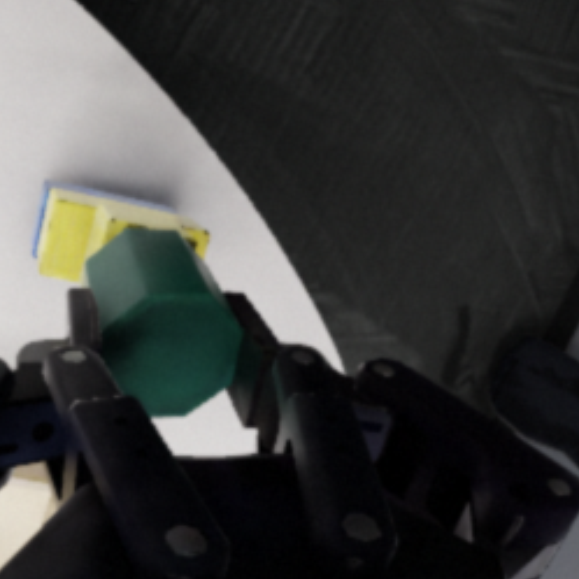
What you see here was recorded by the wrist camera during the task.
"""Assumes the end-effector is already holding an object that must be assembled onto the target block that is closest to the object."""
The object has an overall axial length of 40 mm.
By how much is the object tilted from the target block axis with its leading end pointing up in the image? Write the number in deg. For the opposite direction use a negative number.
+9.7

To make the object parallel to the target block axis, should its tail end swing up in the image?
yes

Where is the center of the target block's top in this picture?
(142, 273)

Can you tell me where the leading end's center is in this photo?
(143, 285)

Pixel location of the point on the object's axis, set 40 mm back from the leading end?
(167, 360)

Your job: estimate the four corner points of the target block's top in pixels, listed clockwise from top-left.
(108, 217), (200, 239), (173, 325), (84, 307)

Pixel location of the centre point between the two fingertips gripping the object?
(153, 319)

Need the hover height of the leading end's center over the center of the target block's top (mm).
11.0 mm

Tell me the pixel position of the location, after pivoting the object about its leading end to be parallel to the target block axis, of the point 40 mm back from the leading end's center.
(174, 336)
